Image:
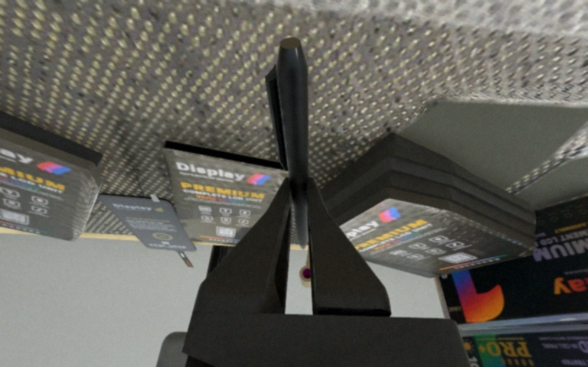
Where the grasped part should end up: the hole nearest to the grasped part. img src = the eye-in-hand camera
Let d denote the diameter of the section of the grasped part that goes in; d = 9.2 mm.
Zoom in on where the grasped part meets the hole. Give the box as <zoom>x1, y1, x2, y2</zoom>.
<zoom>250, 220, 350, 320</zoom>
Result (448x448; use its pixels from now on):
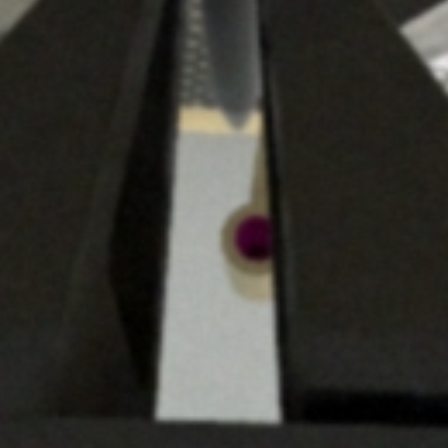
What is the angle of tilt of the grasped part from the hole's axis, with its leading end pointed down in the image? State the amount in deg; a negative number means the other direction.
-1
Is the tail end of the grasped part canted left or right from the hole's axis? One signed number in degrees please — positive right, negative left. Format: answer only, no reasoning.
+1
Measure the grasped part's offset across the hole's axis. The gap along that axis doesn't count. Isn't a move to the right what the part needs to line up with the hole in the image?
Yes
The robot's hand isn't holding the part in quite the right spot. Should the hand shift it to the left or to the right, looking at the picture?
It should shift it to the right.
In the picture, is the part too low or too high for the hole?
It's too low in the picture.
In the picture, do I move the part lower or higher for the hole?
Move it higher in the picture.
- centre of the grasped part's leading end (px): [238, 128]
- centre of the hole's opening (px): [257, 238]
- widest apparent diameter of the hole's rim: 41 px
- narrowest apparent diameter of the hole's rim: 39 px
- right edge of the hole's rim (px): [277, 238]
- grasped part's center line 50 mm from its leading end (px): [231, 21]
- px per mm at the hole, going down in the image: 4.0
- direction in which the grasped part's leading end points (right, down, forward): [0.05, 0.54, 0.84]
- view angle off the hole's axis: 15°
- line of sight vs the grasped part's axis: 19°
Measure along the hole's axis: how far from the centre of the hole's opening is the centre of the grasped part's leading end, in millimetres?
Hard to tell when looking along the axis: probably 74 to 106 mm. A look from the side would help.
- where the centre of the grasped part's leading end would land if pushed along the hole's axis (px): [249, 248]
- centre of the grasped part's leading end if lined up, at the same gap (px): [248, 115]
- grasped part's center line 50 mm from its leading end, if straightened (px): [227, 15]
